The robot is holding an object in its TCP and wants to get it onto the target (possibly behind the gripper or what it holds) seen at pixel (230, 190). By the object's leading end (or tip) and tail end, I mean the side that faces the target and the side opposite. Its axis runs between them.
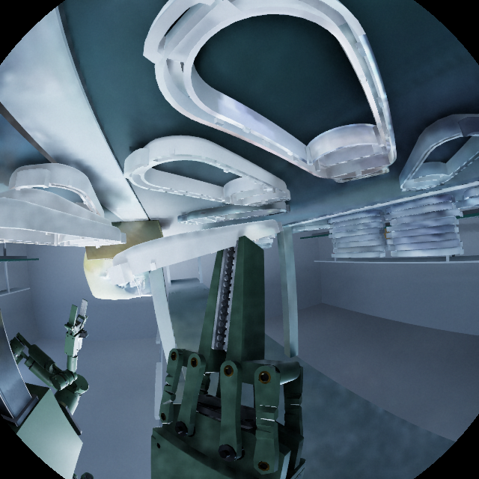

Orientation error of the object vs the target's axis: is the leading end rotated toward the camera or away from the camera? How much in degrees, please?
1 degree toward

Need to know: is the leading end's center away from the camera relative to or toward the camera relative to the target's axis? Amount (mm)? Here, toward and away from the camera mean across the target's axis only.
Hard to tell from this view: probably between 15 mm toward and 2 mm toward. A closer look or another angle would help.

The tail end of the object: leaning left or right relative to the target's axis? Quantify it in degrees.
10 degrees right

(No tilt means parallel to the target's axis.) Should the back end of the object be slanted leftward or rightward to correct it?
It should be slanted leftward.
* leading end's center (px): (213, 233)
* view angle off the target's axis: 74 degrees

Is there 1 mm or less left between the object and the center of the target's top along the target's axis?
no
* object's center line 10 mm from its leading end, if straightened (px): (214, 245)
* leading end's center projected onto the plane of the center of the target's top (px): (210, 190)
